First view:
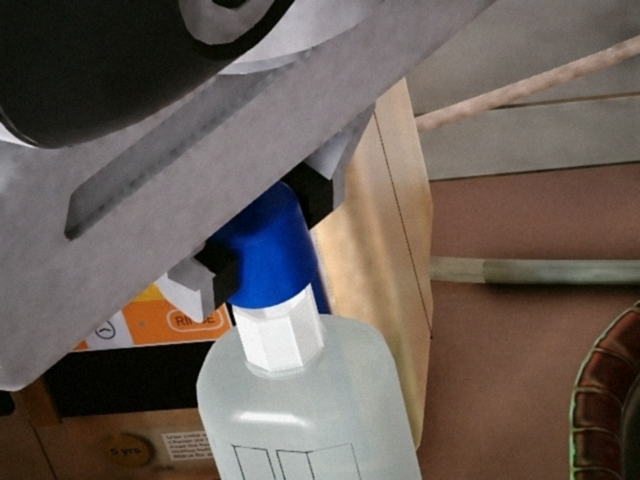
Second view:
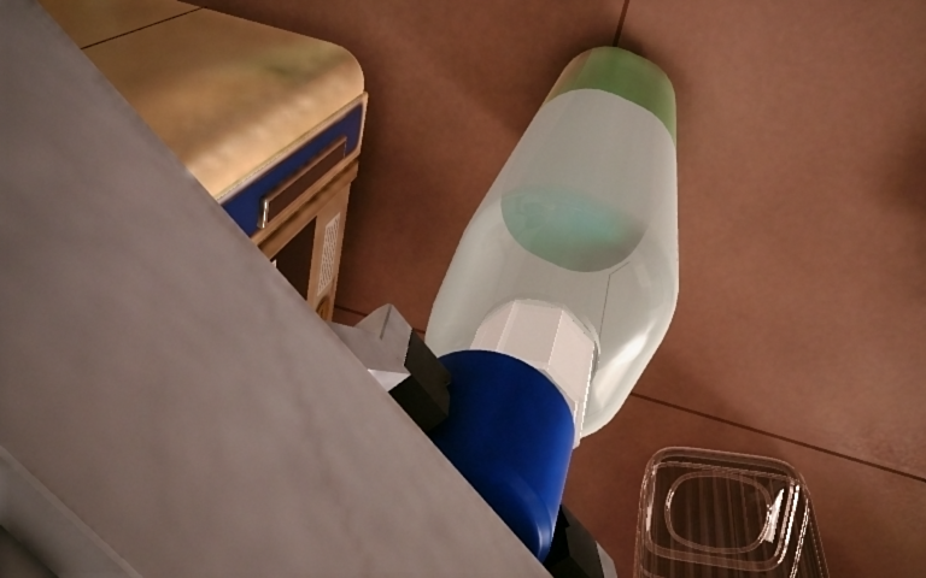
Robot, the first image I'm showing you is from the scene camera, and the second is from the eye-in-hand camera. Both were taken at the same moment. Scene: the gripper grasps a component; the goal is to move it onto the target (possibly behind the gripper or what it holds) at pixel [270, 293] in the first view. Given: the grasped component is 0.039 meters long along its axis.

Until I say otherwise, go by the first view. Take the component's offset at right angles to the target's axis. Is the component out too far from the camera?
Yes
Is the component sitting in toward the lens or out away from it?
out
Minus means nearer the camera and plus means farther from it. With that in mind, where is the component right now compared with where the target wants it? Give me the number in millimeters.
+4.0 mm
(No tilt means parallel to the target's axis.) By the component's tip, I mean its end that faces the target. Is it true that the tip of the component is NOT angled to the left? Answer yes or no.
yes
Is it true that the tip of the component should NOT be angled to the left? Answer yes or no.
no
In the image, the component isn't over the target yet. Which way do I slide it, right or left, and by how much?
Left, 0.8 mm
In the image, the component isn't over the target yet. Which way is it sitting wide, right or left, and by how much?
Right, 0.8 mm
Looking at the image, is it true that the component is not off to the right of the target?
No
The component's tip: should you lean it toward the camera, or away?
away
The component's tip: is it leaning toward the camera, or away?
toward
